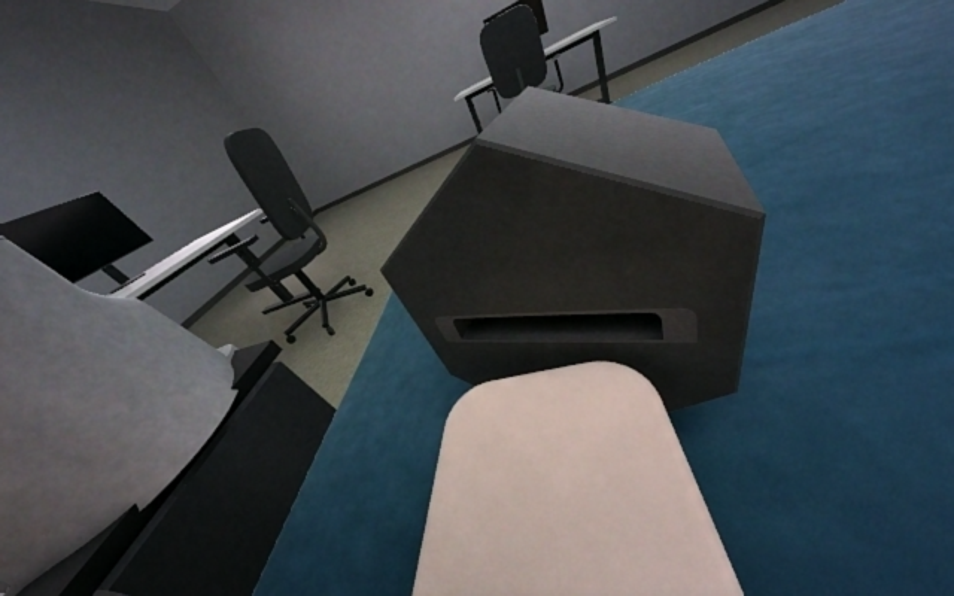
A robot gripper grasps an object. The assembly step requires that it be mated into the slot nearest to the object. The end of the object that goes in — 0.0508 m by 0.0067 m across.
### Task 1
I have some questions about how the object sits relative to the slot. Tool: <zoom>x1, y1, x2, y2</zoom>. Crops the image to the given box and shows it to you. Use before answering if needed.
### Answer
<zoom>380, 156, 820, 596</zoom>
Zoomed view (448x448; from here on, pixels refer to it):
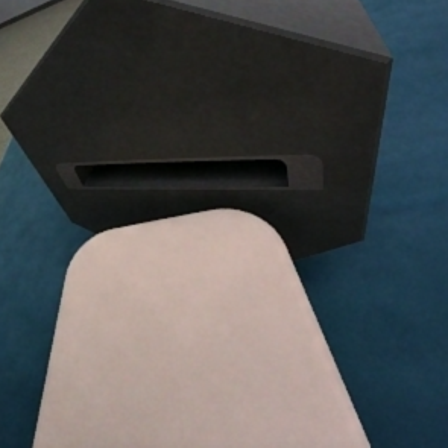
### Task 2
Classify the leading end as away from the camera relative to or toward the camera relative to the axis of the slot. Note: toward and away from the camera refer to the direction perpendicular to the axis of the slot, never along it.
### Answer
away
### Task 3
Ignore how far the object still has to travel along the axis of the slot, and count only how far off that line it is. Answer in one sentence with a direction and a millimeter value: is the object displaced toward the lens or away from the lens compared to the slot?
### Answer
It is displaced 11.2 mm away from the lens.
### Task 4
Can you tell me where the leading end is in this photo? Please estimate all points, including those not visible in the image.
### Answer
(162, 224)
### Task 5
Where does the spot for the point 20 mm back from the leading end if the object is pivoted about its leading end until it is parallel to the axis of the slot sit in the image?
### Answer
(144, 300)
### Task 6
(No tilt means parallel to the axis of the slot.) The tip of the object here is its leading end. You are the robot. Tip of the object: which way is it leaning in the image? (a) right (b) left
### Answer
b
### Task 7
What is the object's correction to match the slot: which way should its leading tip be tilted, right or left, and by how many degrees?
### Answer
Right, 13 degrees
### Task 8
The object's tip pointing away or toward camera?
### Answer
away
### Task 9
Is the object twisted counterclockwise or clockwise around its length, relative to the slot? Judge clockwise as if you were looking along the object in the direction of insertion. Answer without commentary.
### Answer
counterclockwise
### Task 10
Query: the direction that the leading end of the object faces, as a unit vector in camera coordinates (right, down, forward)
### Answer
[0.10, -0.60, 0.79]
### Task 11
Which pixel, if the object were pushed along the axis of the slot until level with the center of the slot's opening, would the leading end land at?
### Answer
(167, 203)
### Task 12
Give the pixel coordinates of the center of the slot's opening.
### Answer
(166, 174)
